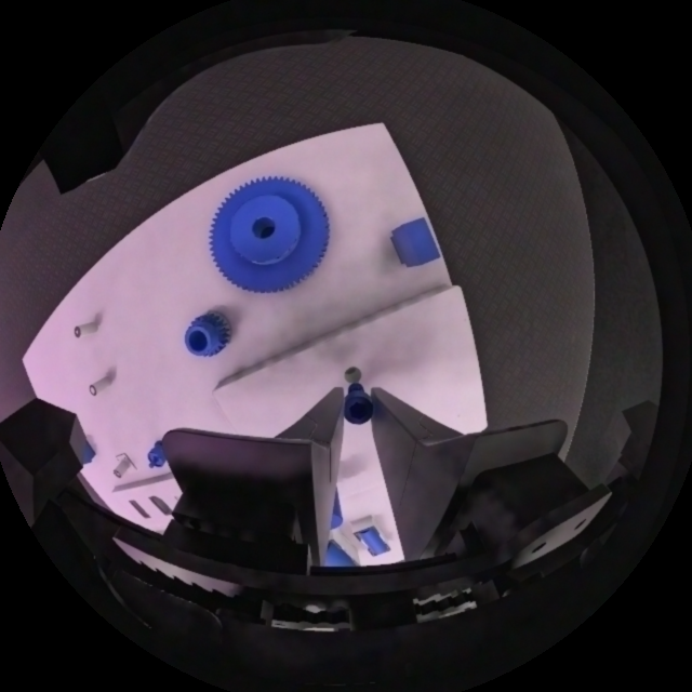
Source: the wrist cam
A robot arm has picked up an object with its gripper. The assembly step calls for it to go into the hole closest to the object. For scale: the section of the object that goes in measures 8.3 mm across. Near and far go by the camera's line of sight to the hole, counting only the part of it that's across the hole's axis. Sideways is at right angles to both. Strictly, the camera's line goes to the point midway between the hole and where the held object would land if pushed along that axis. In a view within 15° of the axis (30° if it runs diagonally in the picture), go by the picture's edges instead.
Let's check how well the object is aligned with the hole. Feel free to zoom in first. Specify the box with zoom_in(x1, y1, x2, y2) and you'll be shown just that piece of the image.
zoom_in(290, 330, 400, 440)
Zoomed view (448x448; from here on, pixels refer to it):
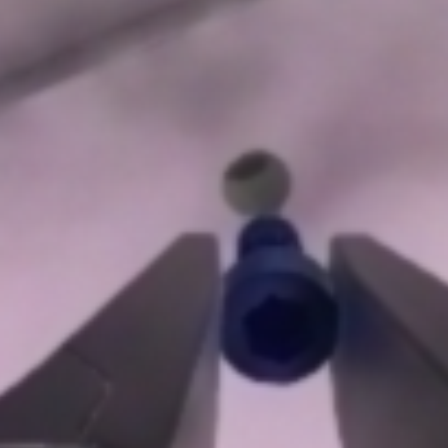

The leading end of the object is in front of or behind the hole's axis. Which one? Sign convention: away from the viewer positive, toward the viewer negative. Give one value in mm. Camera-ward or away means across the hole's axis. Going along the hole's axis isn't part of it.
7

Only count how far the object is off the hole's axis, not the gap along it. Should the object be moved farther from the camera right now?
No

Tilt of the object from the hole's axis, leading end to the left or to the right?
Right

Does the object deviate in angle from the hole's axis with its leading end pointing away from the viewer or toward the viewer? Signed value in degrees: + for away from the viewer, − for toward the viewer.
8

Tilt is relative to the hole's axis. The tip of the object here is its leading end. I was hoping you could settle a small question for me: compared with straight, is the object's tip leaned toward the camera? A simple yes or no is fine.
No
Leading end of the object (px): (268, 245)
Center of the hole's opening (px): (256, 184)
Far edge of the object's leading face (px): (281, 273)
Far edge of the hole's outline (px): (270, 213)
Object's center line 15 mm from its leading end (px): (271, 287)
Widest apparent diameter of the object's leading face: 66 px
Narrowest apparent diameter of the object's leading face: 61 px
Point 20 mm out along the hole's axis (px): (287, 246)
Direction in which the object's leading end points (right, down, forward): [0.01, -0.15, 0.99]
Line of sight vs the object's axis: 19°
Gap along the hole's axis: 4 mm
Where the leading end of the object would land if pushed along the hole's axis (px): (262, 232)
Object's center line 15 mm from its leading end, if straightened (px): (291, 297)
